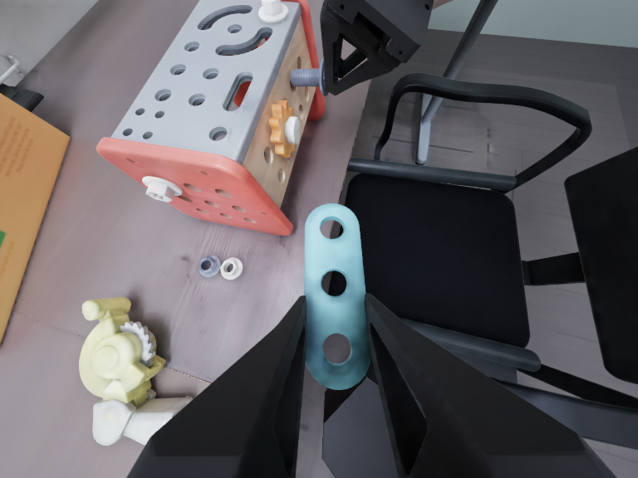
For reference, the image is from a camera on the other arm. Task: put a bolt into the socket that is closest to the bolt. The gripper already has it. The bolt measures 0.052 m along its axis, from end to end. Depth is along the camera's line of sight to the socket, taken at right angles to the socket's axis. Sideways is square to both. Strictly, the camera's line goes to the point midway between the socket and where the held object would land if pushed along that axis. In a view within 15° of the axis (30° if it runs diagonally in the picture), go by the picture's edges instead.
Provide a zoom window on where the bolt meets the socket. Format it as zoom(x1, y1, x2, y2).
zoom(260, 30, 360, 130)
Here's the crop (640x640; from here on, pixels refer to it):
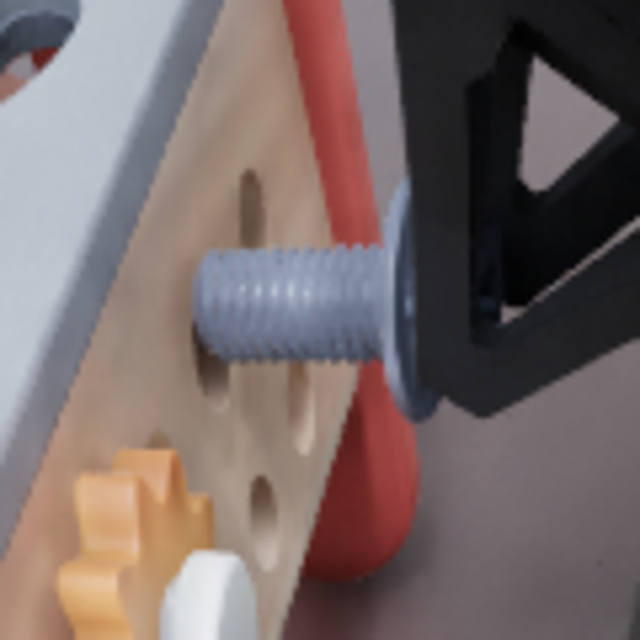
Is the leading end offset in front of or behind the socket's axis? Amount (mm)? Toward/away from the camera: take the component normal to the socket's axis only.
Can't tell exactly from this view: probably between 11 mm in front and 1 mm behind. A closer look or another angle would help.
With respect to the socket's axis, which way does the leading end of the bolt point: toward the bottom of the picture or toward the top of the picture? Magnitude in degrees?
Up, 3°
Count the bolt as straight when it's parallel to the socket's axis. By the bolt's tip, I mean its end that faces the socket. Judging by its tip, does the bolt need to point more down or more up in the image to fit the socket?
down
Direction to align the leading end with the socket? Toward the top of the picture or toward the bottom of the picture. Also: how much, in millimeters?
Down, 7 mm
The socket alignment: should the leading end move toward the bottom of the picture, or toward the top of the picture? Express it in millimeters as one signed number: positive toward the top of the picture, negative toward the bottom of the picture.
-7
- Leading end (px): (209, 304)
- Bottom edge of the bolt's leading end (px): (213, 355)
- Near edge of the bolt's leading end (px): (191, 305)
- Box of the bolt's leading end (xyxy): [190, 252, 227, 354]
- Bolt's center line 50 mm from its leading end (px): (475, 298)
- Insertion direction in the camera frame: [-0.96, -0.13, 0.26]
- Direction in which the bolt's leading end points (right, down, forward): [-0.94, -0.21, 0.28]
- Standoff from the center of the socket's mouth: 3 mm
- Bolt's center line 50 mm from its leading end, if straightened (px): (480, 279)
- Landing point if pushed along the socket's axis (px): (192, 306)
